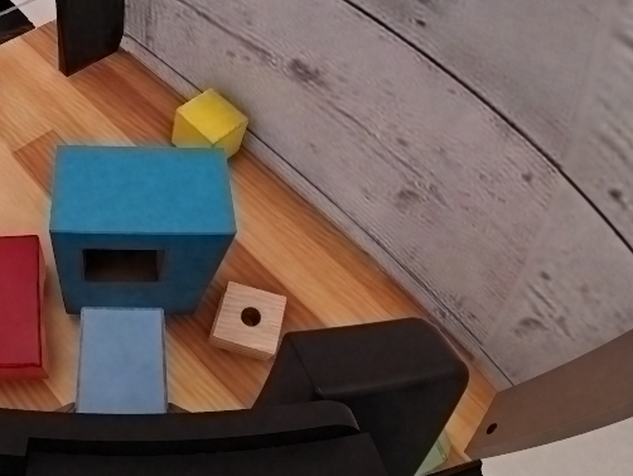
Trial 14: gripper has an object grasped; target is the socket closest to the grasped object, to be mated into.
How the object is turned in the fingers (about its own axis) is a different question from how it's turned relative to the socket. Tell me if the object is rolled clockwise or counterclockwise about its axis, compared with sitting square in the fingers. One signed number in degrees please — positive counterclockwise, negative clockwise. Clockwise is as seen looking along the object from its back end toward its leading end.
-1

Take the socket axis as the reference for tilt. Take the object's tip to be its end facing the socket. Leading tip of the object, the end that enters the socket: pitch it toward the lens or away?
Toward the lens

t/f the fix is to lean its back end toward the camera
false

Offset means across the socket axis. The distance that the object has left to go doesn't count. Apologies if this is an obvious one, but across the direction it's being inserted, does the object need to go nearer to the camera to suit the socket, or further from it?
nearer

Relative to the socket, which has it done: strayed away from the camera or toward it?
away

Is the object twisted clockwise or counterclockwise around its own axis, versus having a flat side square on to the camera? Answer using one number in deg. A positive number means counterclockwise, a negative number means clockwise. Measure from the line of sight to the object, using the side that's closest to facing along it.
-1
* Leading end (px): (121, 325)
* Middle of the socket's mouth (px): (122, 266)
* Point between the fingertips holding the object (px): (118, 413)
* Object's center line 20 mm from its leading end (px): (121, 376)
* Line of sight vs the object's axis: 61 degrees
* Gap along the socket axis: 20.4 mm
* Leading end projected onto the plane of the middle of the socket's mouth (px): (121, 273)
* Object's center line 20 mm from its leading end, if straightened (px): (121, 379)
